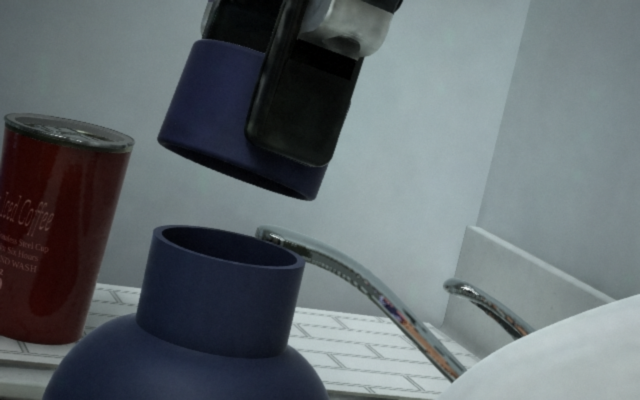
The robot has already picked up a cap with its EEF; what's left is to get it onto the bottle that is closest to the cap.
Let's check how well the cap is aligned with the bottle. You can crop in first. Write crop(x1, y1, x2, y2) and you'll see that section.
crop(60, 40, 370, 350)
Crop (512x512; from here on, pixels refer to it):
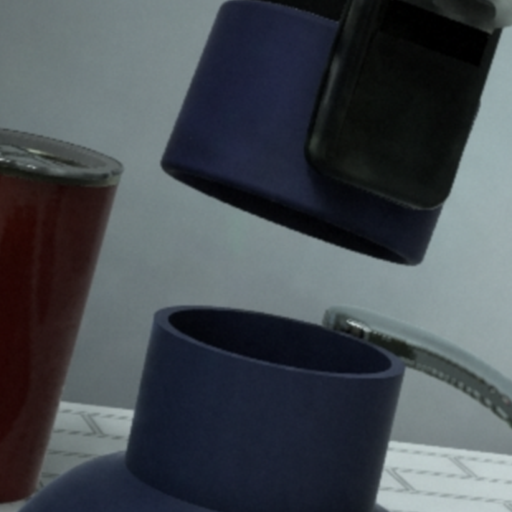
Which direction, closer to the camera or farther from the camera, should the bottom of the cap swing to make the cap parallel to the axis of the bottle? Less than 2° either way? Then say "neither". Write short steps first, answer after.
If it were straight, the cap would be seen about 82° from end-on
It's seen about 94° from end-on
Its top leans 94 - 82 = 12° farther from the camera, so its bottom points closer to the camera
Final answer: farther
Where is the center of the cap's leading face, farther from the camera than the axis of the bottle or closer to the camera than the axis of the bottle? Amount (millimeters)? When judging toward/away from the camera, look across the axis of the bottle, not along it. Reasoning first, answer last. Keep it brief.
Bottom at (289, 218), bottle at (280, 340)
Gap along the axis ≈ 13.9 mm
Pushed straight on, it lands at (270, 306)
Its miss has a component of 30.9 px farther from the camera
Scale that way ≈ 1.3 px/mm
Offset = 30.9 / 1.3 = 23.8 mm
Final answer: 23.8 mm farther
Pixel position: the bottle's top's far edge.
(285, 316)
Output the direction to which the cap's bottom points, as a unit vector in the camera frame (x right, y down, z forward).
[-0.35, 0.93, -0.08]
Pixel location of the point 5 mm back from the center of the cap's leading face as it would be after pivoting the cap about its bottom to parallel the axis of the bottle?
(296, 186)
